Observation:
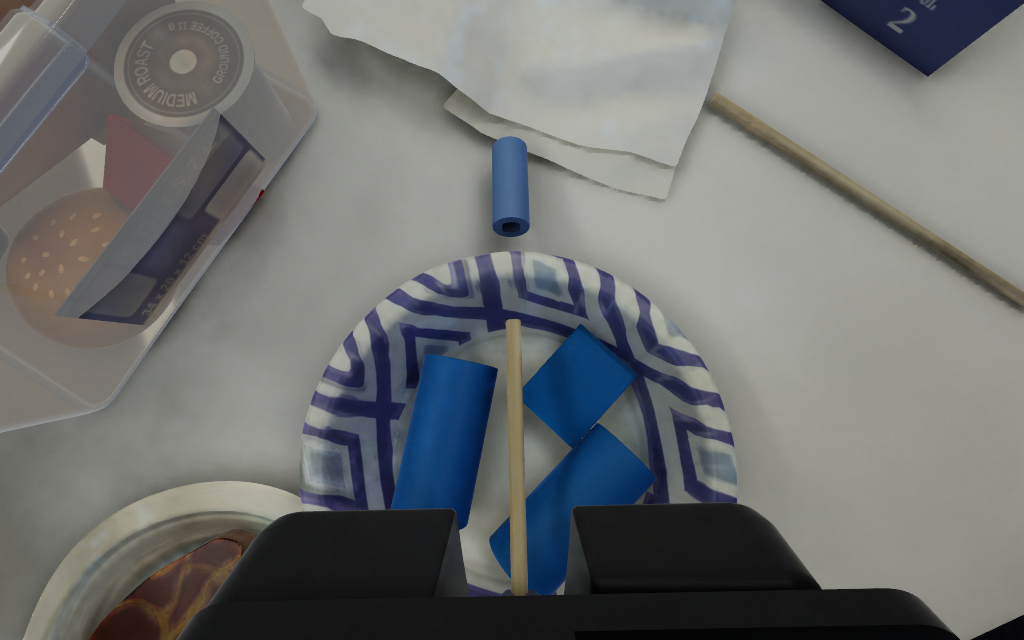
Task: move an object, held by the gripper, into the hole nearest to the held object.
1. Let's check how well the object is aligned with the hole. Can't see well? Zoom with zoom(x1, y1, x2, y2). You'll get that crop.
zoom(390, 180, 620, 410)
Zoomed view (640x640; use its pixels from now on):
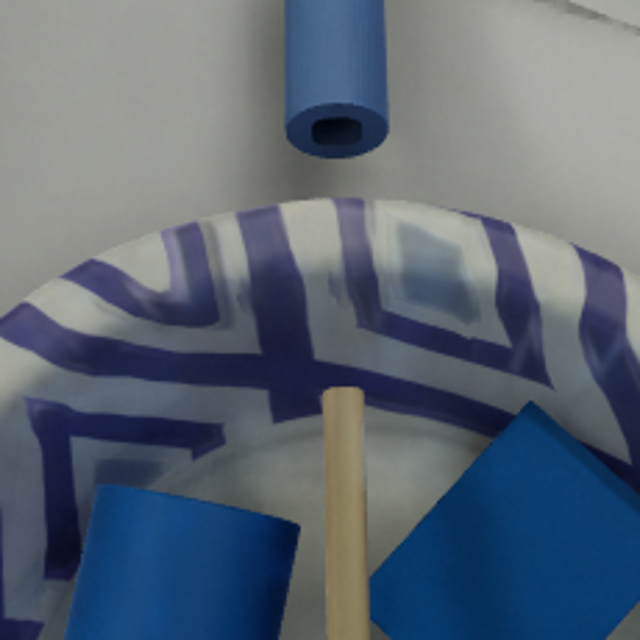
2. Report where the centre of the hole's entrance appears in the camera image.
[337, 132]
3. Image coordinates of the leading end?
[343, 392]
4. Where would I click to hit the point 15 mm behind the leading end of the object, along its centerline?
[345, 506]
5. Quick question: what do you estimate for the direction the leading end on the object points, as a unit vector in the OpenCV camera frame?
[-0.02, -0.95, 0.32]
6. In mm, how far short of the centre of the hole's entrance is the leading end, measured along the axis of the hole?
40.9 mm
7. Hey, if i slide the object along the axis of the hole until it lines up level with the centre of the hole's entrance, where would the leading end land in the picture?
[337, 119]
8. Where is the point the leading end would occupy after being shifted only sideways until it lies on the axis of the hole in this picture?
[342, 401]
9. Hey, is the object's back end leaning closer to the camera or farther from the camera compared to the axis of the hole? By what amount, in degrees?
1.5 degrees farther
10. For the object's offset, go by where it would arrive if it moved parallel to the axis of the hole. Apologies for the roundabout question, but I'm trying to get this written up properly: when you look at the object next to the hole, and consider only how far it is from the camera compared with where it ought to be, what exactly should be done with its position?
Move it farther from the camera
